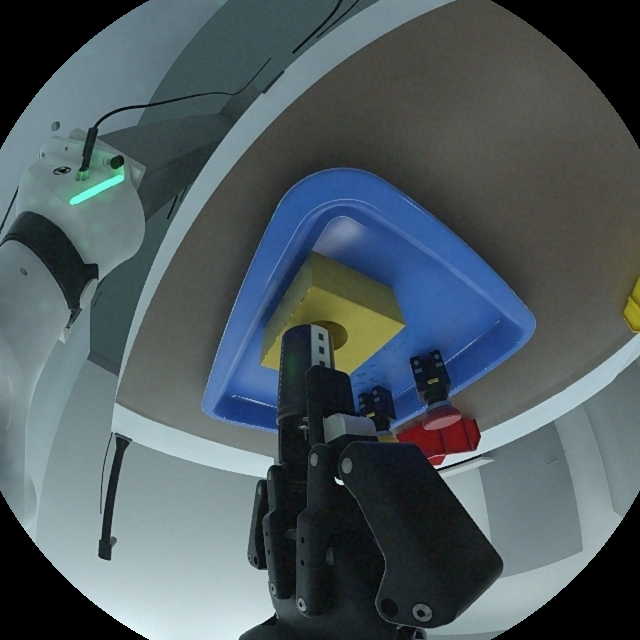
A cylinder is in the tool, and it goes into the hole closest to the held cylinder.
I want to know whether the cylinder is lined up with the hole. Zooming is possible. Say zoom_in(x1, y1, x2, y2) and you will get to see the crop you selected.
zoom_in(200, 230, 430, 460)
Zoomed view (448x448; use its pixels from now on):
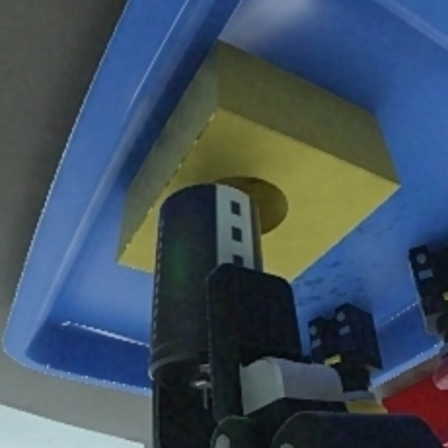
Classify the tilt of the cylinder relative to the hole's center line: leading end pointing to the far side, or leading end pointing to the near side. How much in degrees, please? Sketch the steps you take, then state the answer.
If it were straight, the cylinder would be seen about 51° from end-on
It's seen about 51° from end-on
Its rear end leans 51 - 51 = 0°
So: 0°
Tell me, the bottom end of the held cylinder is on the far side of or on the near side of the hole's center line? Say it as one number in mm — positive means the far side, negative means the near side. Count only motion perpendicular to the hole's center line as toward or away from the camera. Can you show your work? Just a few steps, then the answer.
Leading end at (209, 215), hole at (238, 210)
Gap along the axis ≈ 12.3 mm
Pushed straight in, it lands at (209, 185)
Its miss has a component of 25.4 px to the near side
Scale that way ≈ 1.97 px/mm
Offset = 25.4 / 1.97 = 12.9 mm
So: -12.9
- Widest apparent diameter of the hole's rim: 99 px
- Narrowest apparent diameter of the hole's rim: 63 px
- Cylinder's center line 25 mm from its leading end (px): (209, 285)
